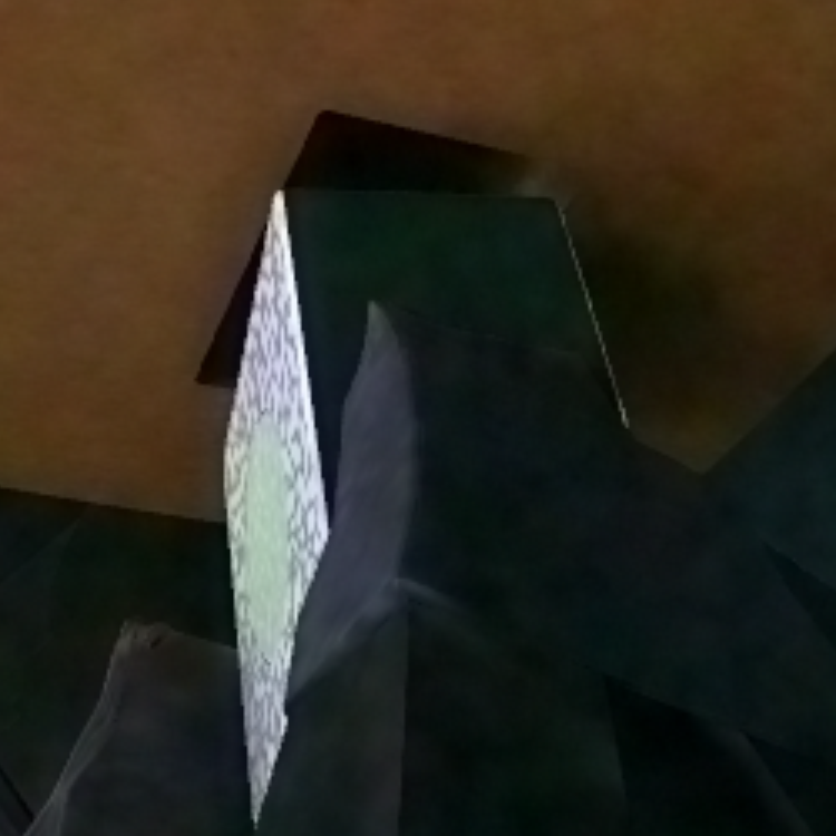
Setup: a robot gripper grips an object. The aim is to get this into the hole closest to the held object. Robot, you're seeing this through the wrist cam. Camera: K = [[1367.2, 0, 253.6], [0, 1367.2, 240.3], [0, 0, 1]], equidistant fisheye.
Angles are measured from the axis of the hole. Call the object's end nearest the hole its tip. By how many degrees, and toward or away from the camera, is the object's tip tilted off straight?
2 degrees, away from the camera.
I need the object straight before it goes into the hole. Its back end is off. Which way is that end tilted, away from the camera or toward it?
Toward the camera.
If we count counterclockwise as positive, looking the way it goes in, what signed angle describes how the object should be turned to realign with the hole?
-9°
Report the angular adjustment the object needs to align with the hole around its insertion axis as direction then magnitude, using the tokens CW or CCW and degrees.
CW 9
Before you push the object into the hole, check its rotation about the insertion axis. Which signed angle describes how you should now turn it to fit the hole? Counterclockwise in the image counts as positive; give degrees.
-9°
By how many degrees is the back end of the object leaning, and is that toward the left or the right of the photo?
6°, toward the right.
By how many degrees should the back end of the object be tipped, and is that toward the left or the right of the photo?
6°, toward the left.
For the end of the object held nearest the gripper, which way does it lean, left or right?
right
